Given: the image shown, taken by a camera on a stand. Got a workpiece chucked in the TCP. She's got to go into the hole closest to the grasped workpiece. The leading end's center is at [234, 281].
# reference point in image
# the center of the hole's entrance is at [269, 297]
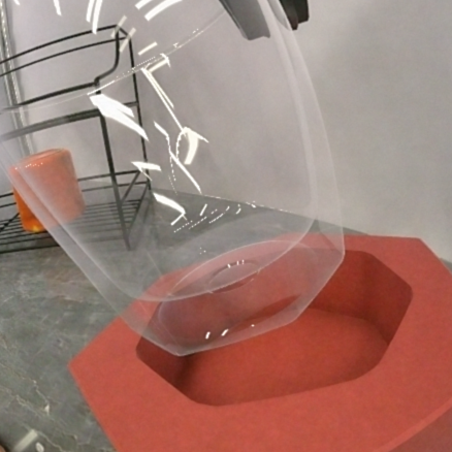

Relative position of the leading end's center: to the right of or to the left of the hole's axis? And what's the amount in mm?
left, 8.6 mm
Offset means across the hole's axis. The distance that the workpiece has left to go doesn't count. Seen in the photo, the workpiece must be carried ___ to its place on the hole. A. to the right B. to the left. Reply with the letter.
A
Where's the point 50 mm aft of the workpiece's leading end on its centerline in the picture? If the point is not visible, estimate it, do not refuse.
[158, 120]
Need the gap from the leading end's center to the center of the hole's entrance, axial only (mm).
5.2 mm
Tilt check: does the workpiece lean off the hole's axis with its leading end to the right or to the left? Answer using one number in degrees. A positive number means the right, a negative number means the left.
7
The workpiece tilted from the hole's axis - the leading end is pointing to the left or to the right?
right
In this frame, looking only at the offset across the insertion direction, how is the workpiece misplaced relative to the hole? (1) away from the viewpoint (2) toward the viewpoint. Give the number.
1
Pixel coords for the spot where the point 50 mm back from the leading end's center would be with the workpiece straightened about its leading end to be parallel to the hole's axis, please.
[181, 112]
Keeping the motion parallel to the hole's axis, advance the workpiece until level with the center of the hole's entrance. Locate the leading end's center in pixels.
[238, 296]
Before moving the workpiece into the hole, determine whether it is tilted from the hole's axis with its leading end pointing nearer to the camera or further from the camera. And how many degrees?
further, 3°
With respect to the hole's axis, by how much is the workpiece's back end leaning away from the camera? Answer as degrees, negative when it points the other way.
-3
